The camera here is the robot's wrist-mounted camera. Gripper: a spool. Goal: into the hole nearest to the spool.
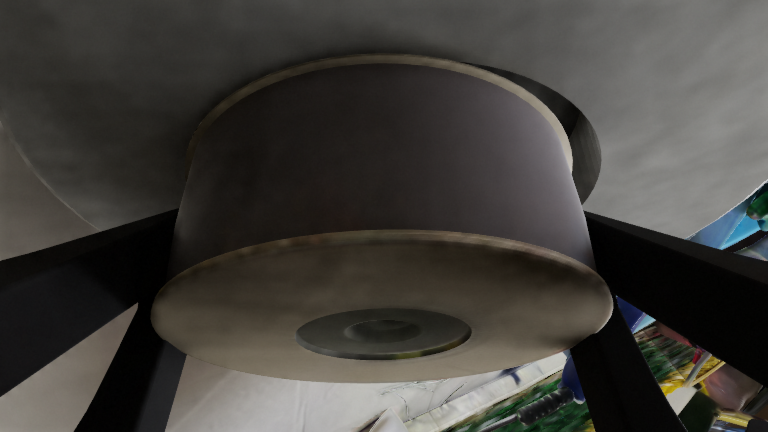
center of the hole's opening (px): [409, 198]
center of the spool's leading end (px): [379, 198]
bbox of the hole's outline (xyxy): [223, 60, 601, 270]
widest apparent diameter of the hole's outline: 379 px
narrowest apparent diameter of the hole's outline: 210 px
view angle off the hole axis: 58°
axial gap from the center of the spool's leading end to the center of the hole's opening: 2.0 mm
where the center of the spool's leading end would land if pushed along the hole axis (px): [379, 189]
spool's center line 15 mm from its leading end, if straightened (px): [380, 272]
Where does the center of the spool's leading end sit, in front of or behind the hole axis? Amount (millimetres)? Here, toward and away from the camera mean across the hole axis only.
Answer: 3.8 mm in front
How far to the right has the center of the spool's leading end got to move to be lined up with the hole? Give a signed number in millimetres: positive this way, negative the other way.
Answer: 5.7
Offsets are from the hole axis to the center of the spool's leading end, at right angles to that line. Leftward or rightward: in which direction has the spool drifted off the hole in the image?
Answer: Leftward
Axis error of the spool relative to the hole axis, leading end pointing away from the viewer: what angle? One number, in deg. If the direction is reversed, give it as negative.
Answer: 1
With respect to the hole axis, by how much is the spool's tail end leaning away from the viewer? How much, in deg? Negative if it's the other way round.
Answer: -1
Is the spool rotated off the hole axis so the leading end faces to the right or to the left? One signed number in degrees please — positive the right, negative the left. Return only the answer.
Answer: -1
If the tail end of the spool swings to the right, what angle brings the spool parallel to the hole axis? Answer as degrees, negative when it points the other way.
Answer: -1
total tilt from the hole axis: 1°
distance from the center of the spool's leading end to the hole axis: 6.8 mm
